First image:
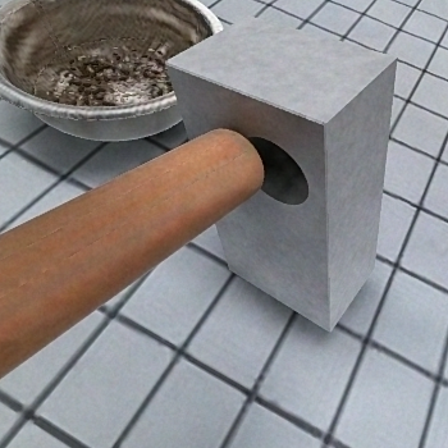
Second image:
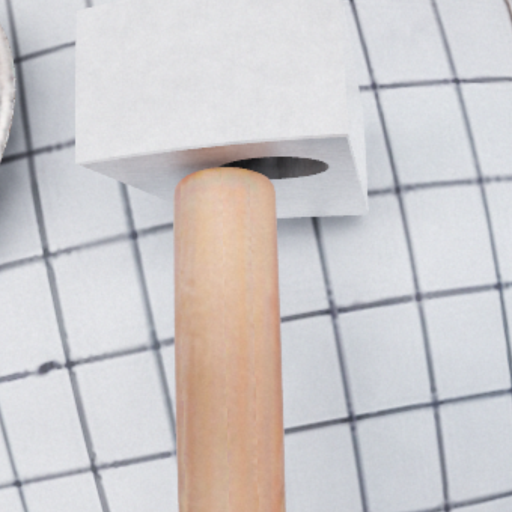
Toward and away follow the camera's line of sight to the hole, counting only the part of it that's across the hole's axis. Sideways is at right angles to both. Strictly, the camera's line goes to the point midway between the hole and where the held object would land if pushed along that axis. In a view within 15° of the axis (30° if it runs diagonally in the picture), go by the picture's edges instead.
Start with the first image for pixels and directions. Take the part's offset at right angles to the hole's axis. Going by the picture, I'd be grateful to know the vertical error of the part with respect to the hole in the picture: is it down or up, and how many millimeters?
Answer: Up, 11.1 mm

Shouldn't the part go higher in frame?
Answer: No

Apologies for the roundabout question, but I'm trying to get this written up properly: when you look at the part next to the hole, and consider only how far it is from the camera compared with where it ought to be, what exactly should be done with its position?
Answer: Move it closer to the camera

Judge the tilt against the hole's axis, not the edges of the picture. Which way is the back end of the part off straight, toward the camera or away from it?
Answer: Toward the camera, by 11°.

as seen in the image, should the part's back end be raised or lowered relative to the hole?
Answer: it should be lowered.
